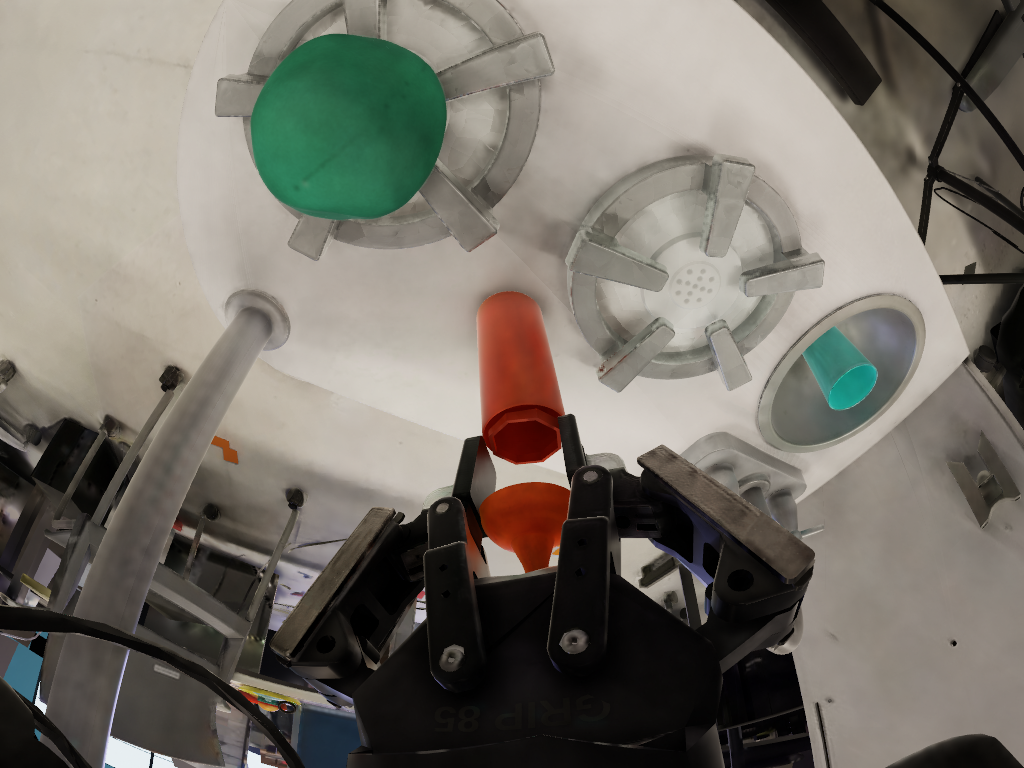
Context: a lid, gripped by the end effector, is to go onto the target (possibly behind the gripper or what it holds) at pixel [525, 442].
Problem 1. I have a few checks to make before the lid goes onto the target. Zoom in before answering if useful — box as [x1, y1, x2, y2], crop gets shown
[430, 380, 650, 600]
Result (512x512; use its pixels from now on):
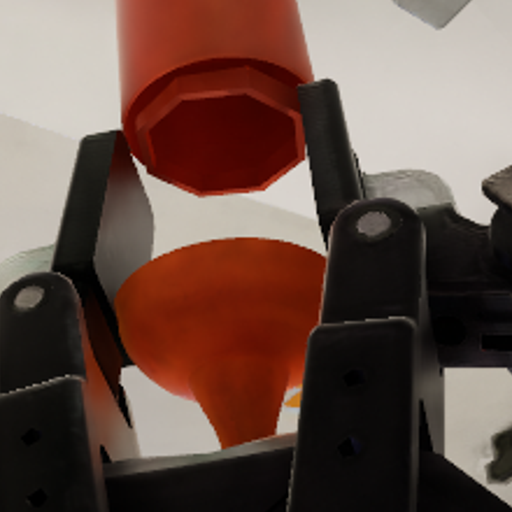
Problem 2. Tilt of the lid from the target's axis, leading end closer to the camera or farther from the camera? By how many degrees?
farther, 3 deg
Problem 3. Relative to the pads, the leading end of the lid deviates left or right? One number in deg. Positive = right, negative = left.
1
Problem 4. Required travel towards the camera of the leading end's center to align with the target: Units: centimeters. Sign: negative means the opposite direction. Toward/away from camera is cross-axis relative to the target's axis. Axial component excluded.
0.08
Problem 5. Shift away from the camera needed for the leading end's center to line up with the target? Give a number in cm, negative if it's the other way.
-0.08
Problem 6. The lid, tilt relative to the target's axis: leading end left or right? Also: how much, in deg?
left, 1 deg
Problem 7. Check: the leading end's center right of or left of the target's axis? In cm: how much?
right, 0.02 cm
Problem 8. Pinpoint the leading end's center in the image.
x=231, y=305
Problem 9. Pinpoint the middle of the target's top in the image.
x=222, y=145
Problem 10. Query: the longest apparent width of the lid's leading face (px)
235 px
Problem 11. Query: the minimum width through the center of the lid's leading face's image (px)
128 px
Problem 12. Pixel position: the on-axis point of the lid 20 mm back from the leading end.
x=239, y=422
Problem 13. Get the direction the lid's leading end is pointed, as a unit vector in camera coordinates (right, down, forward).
[-0.04, -0.64, 0.77]
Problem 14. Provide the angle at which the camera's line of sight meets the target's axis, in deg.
51 deg
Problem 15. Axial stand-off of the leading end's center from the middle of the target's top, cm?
3.06 cm
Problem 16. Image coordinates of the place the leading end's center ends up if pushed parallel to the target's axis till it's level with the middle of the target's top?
x=224, y=148
